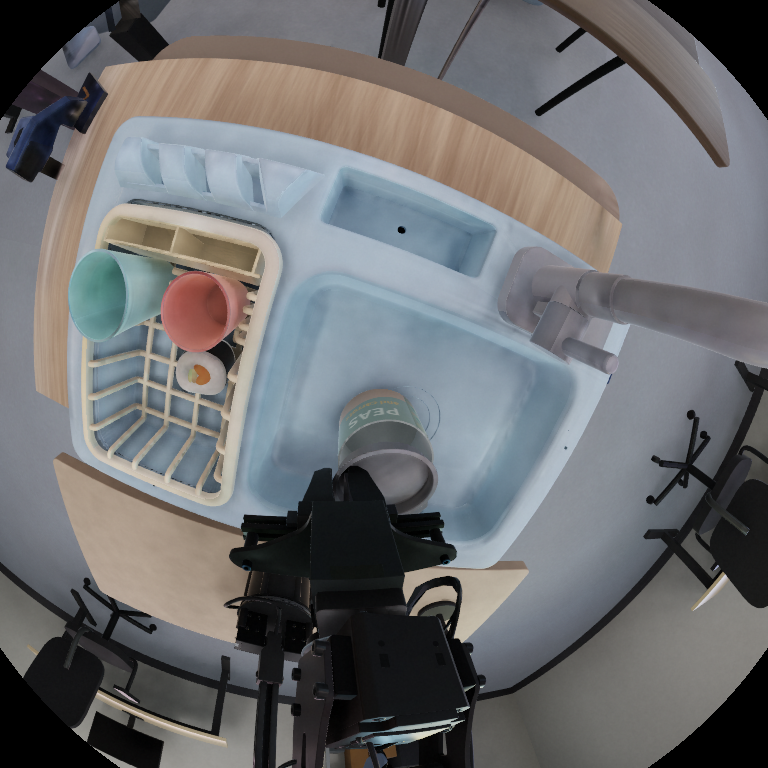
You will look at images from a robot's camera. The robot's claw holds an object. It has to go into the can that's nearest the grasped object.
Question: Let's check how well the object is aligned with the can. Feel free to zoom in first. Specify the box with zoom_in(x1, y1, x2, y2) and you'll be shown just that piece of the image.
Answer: zoom_in(270, 380, 460, 570)
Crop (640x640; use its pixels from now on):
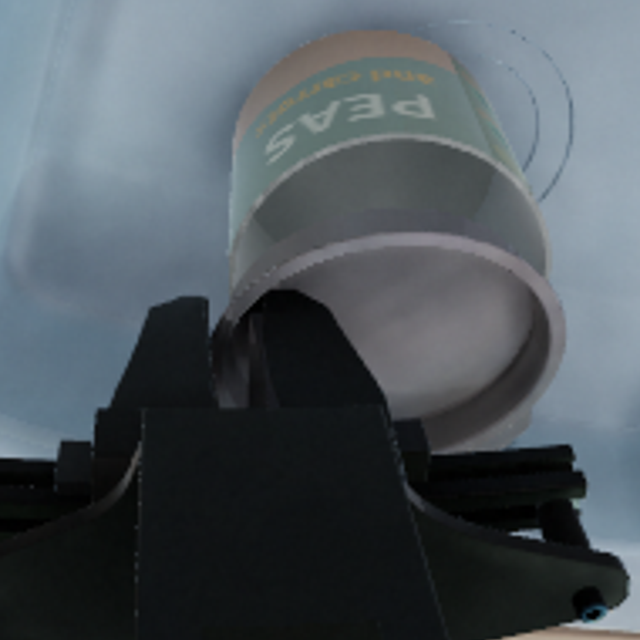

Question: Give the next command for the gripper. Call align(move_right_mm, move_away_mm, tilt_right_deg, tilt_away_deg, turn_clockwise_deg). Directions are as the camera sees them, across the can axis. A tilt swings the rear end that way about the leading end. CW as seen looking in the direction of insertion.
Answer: align(3.4, -5.3, 0, -11, 0)
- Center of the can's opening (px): (391, 279)
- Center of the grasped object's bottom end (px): (382, 325)
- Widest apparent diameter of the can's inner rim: 314 px
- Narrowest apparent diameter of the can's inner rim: 257 px
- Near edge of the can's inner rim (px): (366, 141)
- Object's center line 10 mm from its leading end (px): (388, 364)
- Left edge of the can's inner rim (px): (236, 307)
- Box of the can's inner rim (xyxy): [233, 139, 544, 399]
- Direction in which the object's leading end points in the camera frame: [-0.13, -0.51, 0.85]
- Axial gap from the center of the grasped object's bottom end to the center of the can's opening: 6.7 mm
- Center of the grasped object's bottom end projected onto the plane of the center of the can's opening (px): (378, 305)
